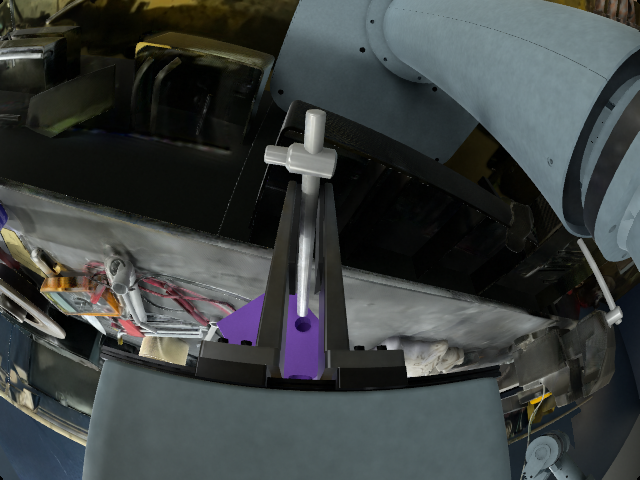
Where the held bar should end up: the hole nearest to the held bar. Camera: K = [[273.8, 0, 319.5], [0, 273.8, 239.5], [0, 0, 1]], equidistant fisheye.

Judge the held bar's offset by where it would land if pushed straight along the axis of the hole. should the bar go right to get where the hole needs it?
no
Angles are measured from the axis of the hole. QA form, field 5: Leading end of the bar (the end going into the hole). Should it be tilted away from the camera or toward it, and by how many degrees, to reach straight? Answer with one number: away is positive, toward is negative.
3°
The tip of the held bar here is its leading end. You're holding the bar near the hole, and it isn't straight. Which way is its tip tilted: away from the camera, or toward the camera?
toward
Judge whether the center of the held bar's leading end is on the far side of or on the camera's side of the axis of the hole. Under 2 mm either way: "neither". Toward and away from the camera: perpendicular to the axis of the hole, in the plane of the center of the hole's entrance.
far side
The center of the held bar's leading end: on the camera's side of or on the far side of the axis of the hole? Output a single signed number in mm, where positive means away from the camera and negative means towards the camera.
4.9
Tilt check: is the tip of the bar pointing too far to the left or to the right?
left
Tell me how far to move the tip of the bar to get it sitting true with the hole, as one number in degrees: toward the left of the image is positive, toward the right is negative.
-8°
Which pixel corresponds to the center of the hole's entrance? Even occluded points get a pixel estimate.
(303, 324)
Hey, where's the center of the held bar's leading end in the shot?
(302, 313)
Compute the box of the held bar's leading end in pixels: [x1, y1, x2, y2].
[297, 308, 307, 317]
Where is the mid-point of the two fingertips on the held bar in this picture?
(309, 202)
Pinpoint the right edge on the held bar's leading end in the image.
(307, 312)
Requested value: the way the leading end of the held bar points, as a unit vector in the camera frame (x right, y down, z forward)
[-0.09, 0.71, 0.70]
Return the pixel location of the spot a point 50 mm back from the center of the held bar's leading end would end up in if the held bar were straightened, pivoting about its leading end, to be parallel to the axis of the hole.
(295, 281)
